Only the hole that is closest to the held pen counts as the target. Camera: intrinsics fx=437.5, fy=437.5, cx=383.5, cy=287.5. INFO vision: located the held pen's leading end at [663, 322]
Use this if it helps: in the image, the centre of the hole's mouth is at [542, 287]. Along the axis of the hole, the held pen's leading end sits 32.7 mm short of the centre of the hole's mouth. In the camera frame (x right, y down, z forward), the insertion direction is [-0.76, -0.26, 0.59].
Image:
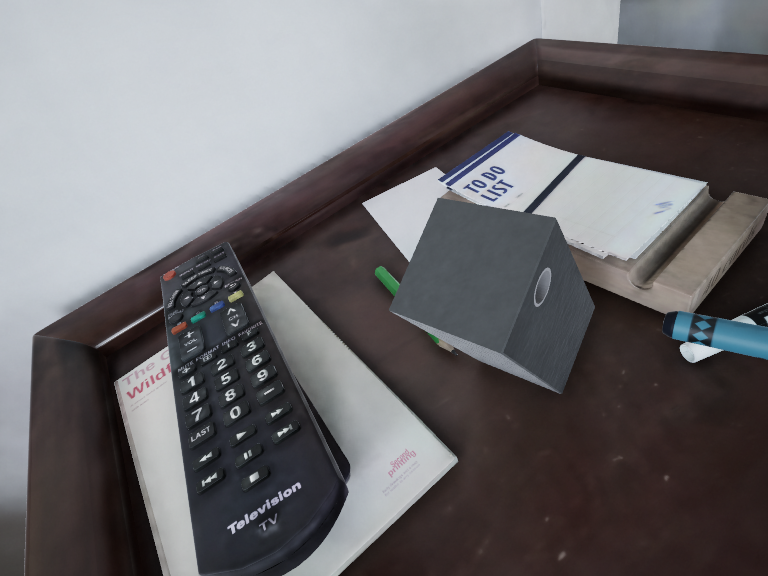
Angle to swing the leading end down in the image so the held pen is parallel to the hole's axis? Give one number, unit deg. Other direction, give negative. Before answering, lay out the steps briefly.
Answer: Leading end at [663, 322]
20 mm back along its center line: [754, 341]
If it were straight, that would be at [753, 346]
The difference has a component of 6.1 px up in the image
At about 3.99 px/mm, that's 6.1 / 3.99 = 1.5 mm
Its rear end leans asin(1.5 / 20) = 4° that way, so its leading end points down in the image
=> -4
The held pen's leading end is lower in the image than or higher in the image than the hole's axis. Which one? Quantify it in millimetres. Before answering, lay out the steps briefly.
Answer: Leading end at [663, 322], hole at [542, 287]
Gap along the axis ≈ 32.7 mm
Pushed straight in, it lands at [548, 290]
Its miss has a component of 2.0 px down in the image
Scale that way ≈ 3.15 px/mm
Offset = 2.0 / 3.15 = 0.6 mm
=> 0.6 mm lower
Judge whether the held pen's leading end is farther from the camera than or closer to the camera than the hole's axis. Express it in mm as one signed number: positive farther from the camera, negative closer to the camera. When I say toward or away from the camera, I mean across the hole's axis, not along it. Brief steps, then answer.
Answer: Leading end at [663, 322], hole at [542, 287]
Gap along the axis ≈ 32.7 mm
Pushed straight in, it lands at [548, 290]
Its miss has a component of 6.5 px farther from the camera
Scale that way ≈ 0.97 px/mm
Offset = 6.5 / 0.97 = 6.7 mm
=> 6.7
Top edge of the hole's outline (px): [547, 270]
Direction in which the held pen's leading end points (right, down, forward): [-0.76, -0.19, 0.62]
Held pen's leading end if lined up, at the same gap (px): [661, 319]
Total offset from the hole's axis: 6.7 mm
